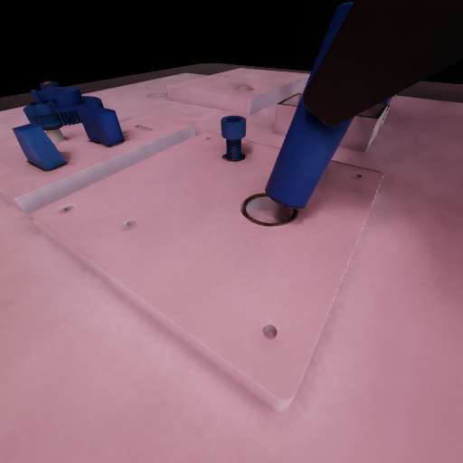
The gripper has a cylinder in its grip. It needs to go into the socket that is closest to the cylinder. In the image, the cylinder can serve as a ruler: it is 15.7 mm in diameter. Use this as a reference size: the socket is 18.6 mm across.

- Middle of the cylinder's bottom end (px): [285, 197]
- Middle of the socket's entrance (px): [269, 208]
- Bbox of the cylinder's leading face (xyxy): [264, 186, 306, 209]
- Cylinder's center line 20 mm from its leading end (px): [311, 140]
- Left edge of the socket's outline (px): [246, 205]
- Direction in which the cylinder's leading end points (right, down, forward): [-0.27, 0.78, 0.57]
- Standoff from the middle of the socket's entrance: 8.6 mm
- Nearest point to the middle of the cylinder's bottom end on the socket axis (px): [271, 189]
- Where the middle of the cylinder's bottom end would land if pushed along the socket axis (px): [282, 216]
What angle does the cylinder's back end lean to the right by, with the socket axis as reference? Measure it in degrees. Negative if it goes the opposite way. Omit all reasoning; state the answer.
15
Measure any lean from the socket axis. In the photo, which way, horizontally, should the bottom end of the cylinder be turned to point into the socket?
Right
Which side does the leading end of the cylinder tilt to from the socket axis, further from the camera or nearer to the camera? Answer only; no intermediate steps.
Nearer
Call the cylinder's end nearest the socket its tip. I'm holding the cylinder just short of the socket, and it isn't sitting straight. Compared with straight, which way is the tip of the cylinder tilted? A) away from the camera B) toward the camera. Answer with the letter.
B
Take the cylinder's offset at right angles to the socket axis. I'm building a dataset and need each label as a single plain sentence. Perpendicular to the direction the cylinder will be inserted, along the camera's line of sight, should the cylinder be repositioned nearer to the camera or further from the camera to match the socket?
It should be repositioned further from the camera.
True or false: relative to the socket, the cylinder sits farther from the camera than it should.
False
